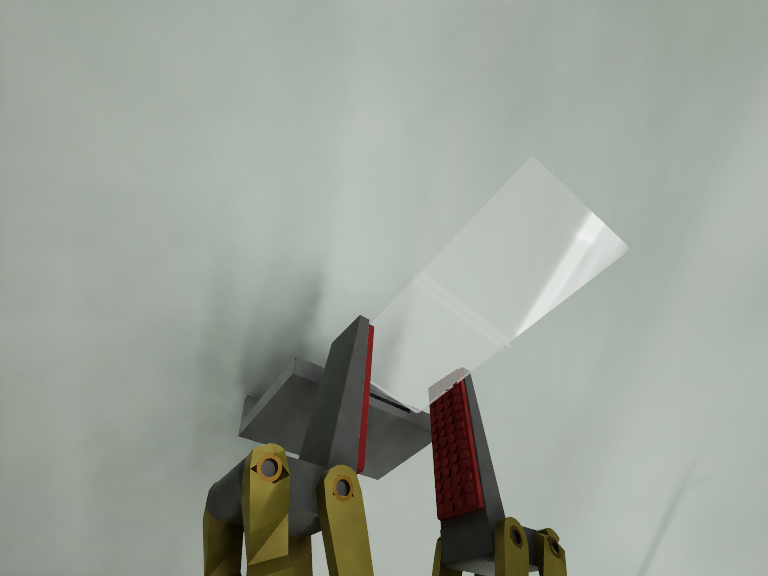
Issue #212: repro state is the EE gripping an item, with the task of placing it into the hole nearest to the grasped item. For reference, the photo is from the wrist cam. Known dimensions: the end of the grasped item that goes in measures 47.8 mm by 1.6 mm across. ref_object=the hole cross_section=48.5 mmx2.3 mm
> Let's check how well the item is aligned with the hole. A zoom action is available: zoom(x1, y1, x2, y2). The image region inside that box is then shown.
zoom(130, 100, 590, 560)
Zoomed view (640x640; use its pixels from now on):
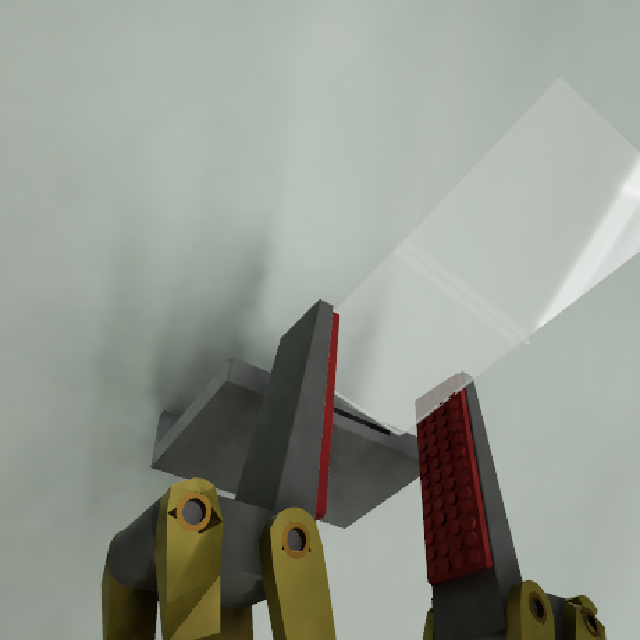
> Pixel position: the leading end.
[345, 399]
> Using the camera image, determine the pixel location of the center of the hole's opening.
[335, 410]
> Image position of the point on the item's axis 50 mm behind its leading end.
[449, 307]
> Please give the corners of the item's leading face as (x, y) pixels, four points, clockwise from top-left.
[287, 359], [400, 433], [400, 437], [286, 362]
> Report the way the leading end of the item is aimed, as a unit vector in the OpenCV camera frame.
[-0.61, 0.66, 0.44]
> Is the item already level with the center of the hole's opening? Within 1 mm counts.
no
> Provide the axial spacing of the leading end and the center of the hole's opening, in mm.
7 mm
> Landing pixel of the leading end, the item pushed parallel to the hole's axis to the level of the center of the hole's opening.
[332, 410]
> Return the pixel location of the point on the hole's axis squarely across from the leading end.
[348, 398]
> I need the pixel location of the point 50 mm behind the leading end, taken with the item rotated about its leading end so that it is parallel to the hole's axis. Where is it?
[448, 306]
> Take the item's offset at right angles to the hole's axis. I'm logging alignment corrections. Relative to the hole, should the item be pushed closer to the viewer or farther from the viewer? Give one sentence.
It should be pushed farther from the viewer.
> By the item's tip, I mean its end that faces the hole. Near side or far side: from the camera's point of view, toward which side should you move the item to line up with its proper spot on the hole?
Far side
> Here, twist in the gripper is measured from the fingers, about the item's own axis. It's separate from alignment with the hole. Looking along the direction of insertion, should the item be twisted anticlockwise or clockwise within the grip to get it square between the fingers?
anticlockwise
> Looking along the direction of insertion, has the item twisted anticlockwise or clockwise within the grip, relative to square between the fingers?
clockwise
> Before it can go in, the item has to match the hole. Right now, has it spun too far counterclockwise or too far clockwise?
clockwise
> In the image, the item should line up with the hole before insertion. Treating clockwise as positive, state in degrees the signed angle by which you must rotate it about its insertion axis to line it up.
-11.8°
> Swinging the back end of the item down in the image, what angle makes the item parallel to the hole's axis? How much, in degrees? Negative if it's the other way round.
-0.3
